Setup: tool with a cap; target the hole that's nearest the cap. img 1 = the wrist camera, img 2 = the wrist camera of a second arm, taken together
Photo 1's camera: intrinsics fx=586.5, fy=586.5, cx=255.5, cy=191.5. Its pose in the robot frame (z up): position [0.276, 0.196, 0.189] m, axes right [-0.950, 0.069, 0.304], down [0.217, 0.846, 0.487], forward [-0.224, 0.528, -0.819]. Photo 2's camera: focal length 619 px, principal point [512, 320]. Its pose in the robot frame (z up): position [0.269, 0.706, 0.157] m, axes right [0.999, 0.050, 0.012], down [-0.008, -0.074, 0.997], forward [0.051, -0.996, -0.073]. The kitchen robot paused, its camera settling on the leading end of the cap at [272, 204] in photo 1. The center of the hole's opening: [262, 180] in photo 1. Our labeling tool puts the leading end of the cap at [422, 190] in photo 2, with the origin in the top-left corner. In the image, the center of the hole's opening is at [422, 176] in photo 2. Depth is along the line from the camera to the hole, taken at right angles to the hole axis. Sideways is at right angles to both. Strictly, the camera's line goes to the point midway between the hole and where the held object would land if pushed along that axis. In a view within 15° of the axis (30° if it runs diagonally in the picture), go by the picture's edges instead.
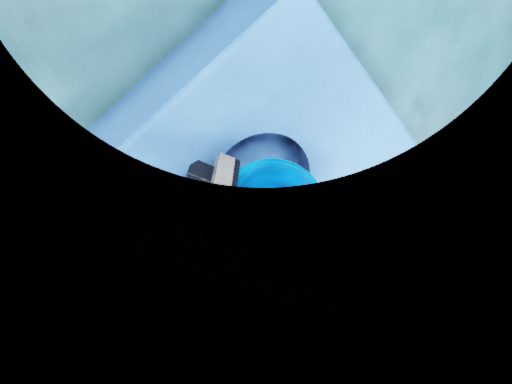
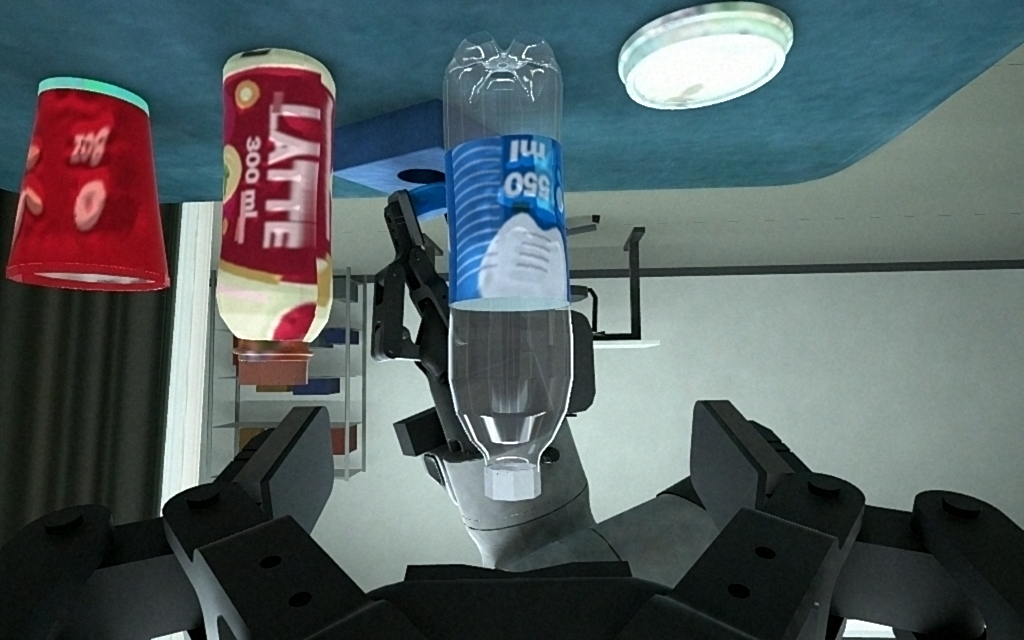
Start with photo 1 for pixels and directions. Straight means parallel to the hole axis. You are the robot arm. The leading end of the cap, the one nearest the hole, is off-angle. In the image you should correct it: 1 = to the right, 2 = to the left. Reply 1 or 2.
2
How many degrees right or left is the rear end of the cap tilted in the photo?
15.5° left.
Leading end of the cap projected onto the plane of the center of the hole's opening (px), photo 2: [422, 175]
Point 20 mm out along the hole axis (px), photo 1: [282, 211]
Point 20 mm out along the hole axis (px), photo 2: [422, 205]
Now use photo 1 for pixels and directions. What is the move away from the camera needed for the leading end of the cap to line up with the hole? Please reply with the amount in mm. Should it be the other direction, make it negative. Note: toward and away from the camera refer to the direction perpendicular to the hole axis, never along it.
-2.6
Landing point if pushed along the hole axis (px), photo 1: [261, 188]
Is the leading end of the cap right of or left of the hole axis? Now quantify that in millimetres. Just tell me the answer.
Left, 1.4 mm
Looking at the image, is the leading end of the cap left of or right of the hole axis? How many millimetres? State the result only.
Left, 1.4 mm
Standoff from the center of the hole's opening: 10.4 mm
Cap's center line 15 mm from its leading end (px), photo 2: [429, 211]
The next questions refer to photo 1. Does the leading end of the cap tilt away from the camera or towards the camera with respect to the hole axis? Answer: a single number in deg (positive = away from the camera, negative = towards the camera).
10.9
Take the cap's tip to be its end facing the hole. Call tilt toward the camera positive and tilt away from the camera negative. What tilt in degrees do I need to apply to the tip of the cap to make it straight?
+10.9°
